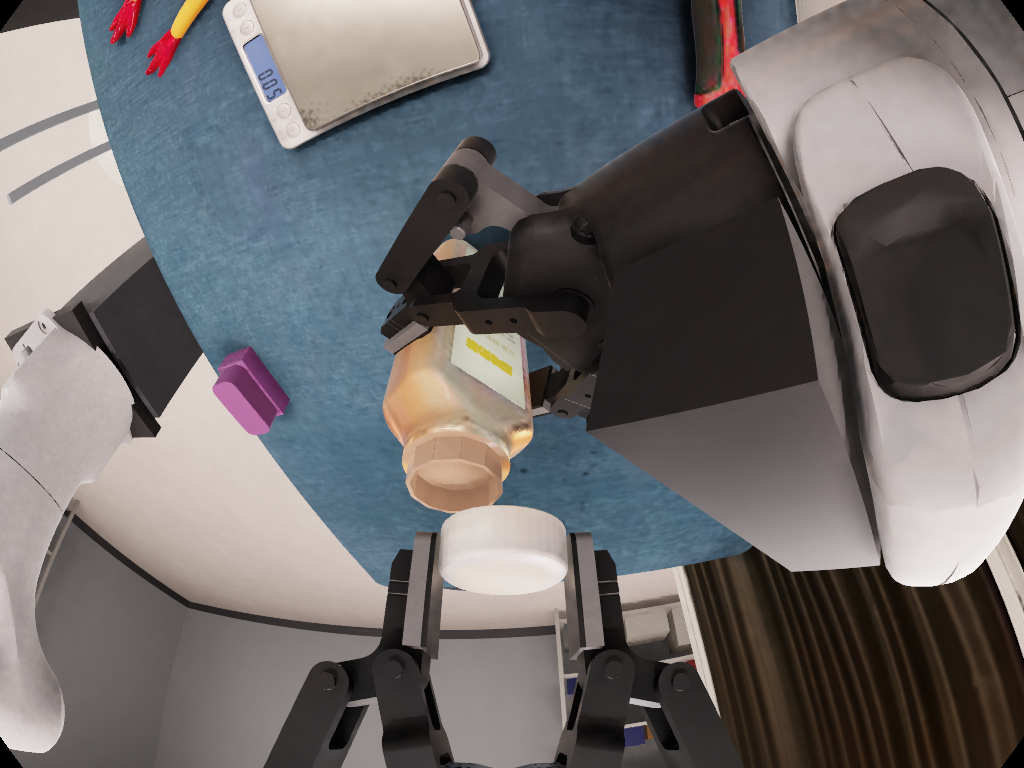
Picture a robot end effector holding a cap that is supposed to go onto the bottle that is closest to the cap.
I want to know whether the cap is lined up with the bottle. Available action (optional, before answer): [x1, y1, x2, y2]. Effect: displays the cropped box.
[380, 320, 670, 610]
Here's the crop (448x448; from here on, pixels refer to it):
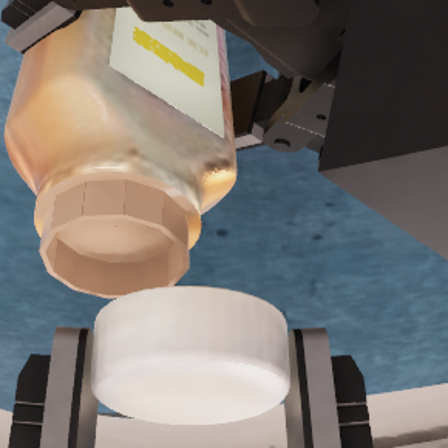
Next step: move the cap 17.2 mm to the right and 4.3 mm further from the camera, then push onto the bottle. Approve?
Not yet. That move goes the wrong way. Swing the cap's back end 2 degrees nearer to the camera, pivoting on its leading end. Move the cap 17.2 mm to the left and 4.3 mm further from the camera. Then slide it straight on.
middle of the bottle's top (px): (114, 261)
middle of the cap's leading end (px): (190, 330)
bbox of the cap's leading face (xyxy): [95, 283, 285, 366]
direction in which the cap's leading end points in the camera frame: [-0.01, -0.70, 0.71]
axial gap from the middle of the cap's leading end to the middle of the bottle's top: 20.1 mm
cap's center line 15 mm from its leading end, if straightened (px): (191, 394)
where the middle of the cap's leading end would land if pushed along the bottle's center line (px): (188, 253)
